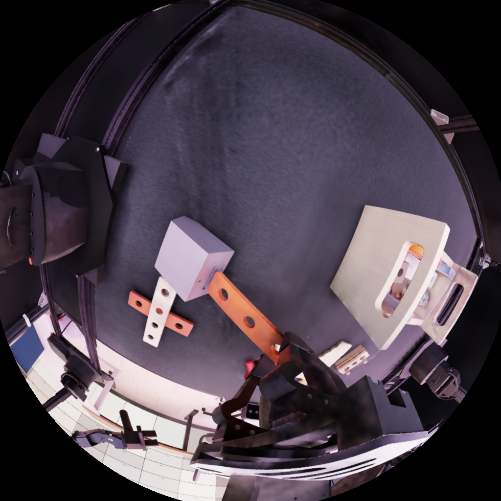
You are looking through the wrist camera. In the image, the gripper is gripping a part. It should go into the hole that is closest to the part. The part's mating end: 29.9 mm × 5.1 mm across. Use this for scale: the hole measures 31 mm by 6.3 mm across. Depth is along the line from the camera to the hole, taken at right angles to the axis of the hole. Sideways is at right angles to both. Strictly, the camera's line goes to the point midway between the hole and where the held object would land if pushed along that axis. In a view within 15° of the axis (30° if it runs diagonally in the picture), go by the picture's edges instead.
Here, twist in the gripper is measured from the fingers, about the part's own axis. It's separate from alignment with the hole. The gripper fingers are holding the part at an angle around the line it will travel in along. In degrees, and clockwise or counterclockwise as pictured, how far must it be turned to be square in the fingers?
10 degrees, clockwise
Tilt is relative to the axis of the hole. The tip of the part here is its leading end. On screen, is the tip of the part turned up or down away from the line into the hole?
up
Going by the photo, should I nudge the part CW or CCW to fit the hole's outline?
Nudge it 10° CW.
